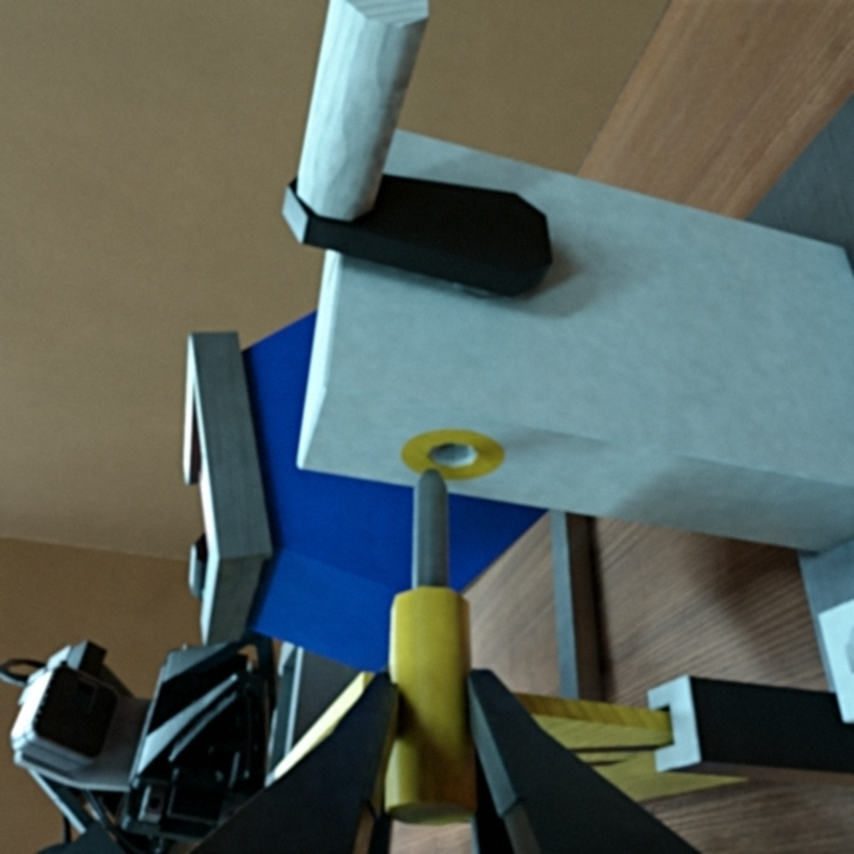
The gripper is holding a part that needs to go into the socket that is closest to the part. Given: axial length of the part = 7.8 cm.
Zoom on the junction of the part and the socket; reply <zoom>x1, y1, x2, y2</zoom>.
<zoom>340, 430, 520, 610</zoom>
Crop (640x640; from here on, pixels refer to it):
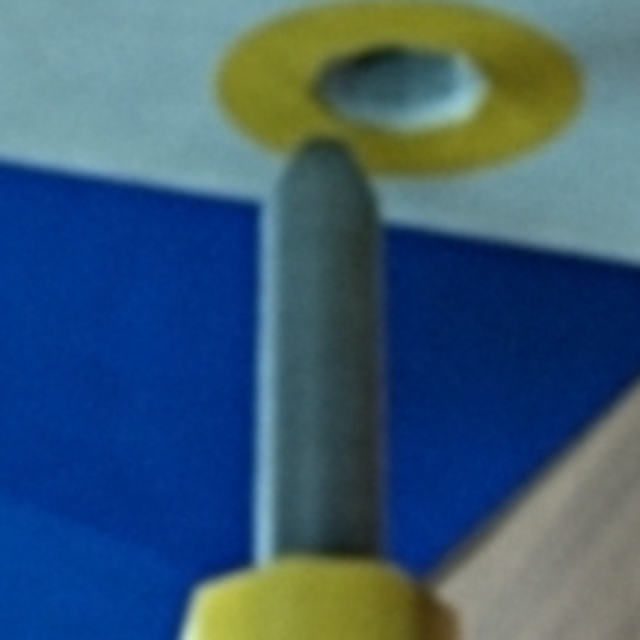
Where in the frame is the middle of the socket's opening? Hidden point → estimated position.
[398, 92]
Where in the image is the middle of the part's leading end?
[323, 150]
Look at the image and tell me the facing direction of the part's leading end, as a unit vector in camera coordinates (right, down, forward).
[0.01, -0.75, 0.66]
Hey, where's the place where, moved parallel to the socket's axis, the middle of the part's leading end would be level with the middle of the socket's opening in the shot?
[324, 102]
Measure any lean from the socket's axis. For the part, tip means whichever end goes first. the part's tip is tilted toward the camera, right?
no
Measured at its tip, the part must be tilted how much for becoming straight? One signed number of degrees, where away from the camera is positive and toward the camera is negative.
-9°
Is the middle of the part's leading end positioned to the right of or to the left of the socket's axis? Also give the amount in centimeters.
Left, 0.52 cm
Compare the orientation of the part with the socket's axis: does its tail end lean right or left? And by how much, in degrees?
Right, 1°
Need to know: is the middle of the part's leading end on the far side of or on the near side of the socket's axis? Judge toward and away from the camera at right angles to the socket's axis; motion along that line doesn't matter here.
Far side
